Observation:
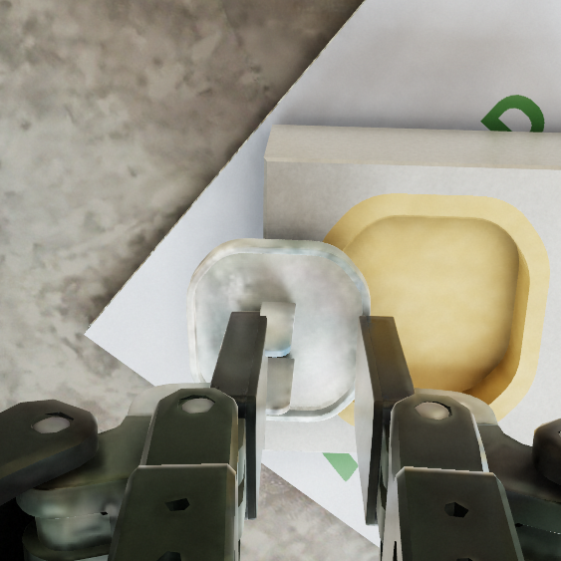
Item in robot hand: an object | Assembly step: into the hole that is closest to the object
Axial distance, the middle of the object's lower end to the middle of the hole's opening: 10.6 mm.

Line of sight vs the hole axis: 25.9 degrees
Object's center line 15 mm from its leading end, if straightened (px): (274,366)
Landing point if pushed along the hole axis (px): (281,306)
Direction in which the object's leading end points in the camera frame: [0.03, -0.50, 0.87]
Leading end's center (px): (278,329)
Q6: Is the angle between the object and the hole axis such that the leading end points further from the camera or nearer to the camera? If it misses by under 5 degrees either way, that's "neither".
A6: Nearer
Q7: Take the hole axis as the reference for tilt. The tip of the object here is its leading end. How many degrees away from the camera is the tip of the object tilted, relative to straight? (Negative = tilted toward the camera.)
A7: -7.9°
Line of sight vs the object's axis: 33.8 degrees
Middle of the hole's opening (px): (427,321)
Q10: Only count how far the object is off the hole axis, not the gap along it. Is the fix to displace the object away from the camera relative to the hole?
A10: Yes
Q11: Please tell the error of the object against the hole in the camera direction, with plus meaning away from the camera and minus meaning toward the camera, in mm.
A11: -5.6 mm
